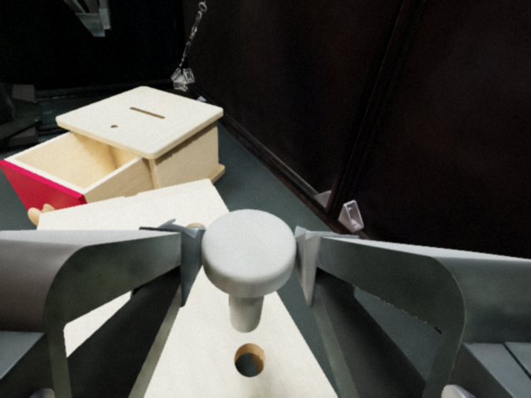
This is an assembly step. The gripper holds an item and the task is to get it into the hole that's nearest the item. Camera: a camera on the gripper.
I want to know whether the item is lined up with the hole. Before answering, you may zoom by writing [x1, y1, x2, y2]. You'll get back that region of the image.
[160, 188, 370, 398]
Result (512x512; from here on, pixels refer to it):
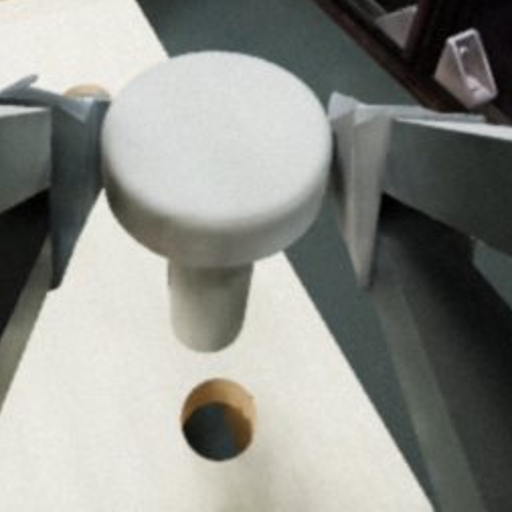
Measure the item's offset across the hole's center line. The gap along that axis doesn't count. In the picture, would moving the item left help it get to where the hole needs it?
No
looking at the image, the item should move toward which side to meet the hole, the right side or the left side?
the right side
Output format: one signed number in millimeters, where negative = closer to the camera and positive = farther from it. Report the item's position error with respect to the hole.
10.0
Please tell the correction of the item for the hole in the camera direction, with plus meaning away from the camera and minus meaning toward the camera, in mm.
-10.0 mm
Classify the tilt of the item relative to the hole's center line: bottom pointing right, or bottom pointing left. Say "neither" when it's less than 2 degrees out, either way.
neither
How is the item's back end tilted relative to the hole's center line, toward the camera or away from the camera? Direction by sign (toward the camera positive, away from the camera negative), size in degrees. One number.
-1
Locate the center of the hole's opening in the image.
x=219, y=417
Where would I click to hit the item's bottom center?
x=207, y=317
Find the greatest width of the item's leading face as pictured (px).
74 px
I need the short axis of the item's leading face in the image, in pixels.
71 px
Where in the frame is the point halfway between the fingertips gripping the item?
x=218, y=115
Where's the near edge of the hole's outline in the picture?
x=214, y=461
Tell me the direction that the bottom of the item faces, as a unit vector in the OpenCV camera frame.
[-0.08, 0.77, 0.63]
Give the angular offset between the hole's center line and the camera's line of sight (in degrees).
20 degrees
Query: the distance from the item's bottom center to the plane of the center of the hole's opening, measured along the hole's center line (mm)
21.0 mm
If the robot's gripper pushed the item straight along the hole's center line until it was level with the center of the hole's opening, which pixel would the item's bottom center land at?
x=203, y=365
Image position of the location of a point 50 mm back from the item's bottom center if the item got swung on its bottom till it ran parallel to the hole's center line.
x=222, y=151
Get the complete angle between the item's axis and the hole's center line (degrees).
1 degree
